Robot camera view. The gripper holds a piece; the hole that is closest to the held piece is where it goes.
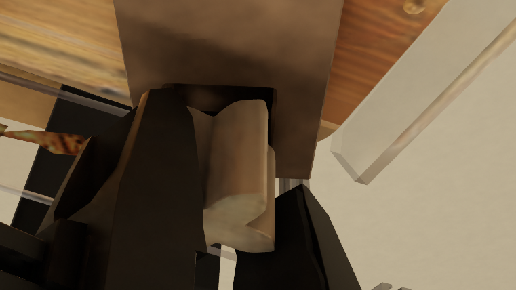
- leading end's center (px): [218, 135]
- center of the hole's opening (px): [219, 122]
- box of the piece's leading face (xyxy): [154, 97, 276, 166]
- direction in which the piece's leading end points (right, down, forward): [0.04, -0.74, 0.67]
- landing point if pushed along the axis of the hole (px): [219, 128]
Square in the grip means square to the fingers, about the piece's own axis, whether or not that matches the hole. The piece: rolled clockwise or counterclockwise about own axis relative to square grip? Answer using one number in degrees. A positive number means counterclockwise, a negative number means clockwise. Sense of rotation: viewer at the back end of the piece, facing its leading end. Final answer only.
-35
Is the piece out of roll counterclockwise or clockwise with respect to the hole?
counterclockwise
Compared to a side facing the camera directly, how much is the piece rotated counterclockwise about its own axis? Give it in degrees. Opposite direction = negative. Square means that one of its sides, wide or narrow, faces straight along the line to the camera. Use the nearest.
+13
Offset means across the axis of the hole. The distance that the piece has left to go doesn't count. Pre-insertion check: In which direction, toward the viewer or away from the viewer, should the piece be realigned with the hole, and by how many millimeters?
Toward the viewer, 2.1 mm
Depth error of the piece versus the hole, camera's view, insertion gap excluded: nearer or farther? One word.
farther
